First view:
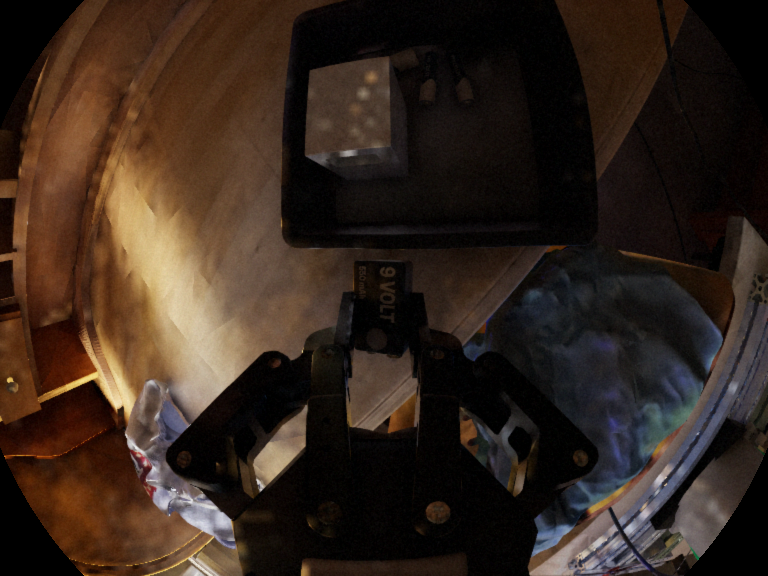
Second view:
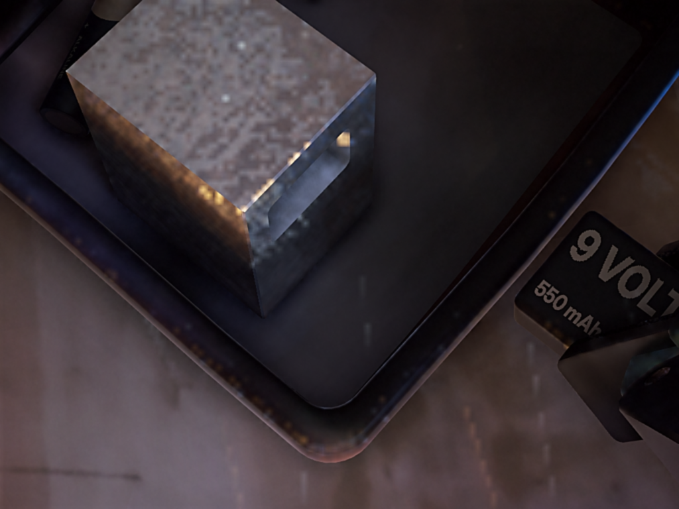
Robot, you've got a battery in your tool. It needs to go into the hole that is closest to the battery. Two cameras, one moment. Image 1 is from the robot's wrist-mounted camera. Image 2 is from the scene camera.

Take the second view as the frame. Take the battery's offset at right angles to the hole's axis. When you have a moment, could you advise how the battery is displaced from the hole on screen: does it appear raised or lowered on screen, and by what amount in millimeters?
Raised, 17.9 mm

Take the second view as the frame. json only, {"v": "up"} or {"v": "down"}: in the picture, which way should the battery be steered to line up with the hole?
{"v": "down"}
